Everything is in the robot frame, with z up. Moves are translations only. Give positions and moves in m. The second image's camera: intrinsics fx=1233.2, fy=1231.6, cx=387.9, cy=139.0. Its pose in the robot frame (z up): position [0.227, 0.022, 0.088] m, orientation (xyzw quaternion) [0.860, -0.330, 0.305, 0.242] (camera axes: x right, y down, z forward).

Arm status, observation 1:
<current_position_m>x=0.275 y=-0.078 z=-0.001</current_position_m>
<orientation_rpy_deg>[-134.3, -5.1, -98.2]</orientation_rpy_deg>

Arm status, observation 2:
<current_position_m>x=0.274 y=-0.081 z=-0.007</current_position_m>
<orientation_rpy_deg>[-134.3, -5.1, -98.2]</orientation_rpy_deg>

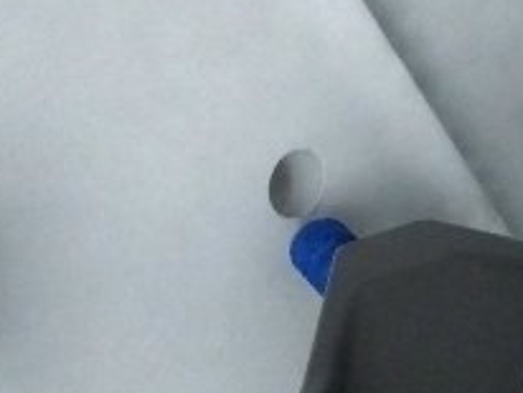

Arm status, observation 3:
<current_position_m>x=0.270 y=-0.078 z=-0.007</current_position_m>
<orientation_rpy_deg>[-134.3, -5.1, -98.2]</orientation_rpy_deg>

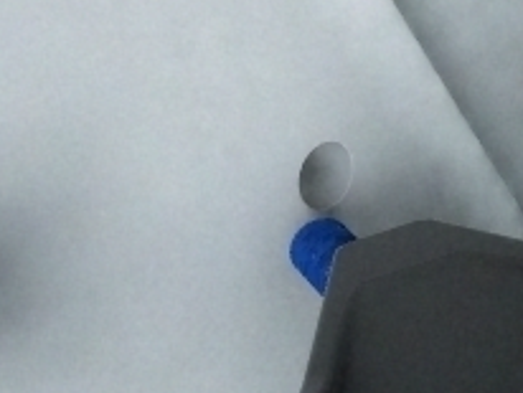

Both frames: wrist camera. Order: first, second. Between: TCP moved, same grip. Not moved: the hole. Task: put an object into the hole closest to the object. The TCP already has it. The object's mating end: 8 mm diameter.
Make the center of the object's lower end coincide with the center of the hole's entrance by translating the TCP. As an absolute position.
x=0.278 y=-0.076 z=-0.011
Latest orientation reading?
[-134.3, -5.1, -98.2]
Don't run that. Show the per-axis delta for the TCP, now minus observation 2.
x=-0.004 y=0.003 z=0.000
